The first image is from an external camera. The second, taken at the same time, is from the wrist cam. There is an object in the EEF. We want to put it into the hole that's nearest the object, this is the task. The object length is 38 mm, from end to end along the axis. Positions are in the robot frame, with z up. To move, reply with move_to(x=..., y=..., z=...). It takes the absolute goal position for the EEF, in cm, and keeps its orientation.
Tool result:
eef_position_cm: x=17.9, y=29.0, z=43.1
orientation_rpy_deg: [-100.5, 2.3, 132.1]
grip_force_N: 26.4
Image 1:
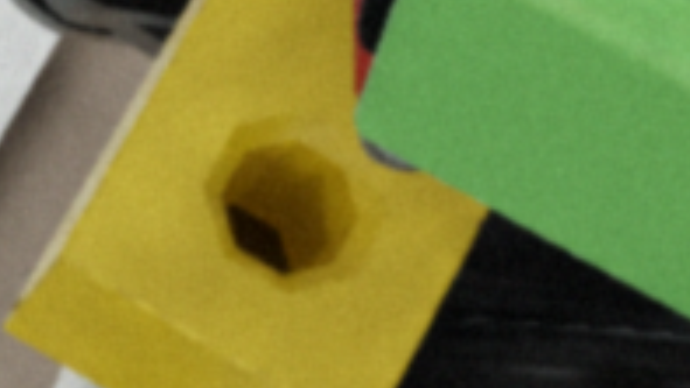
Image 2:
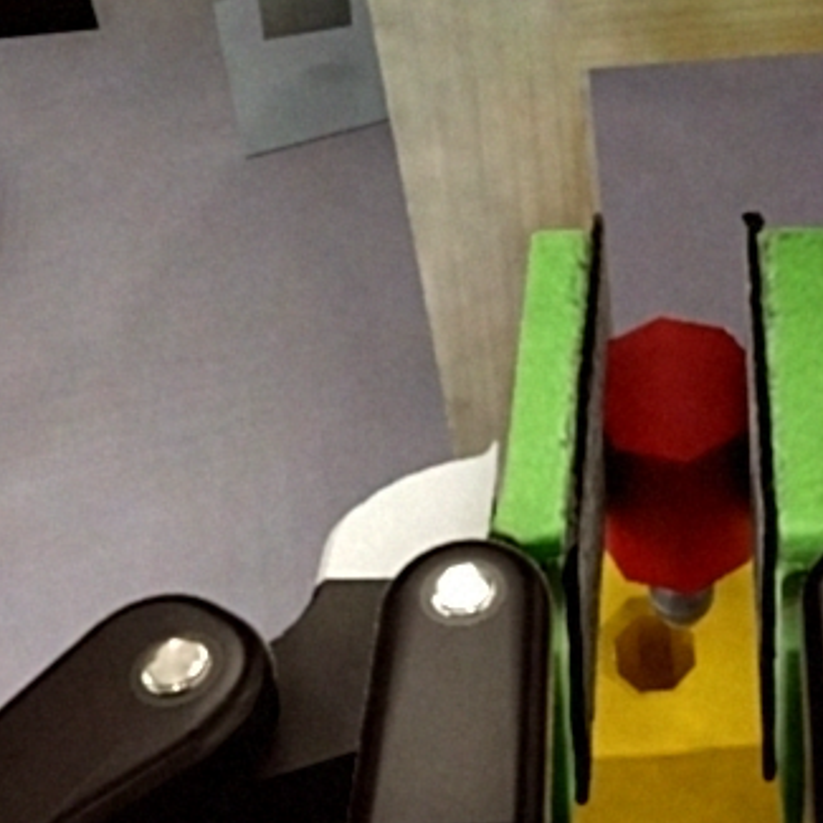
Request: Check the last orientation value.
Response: [-100.5, 2.3, 132.1]

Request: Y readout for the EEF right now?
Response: 29.0

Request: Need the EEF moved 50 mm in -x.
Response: move_to(x=12.9, y=29.0, z=43.1)
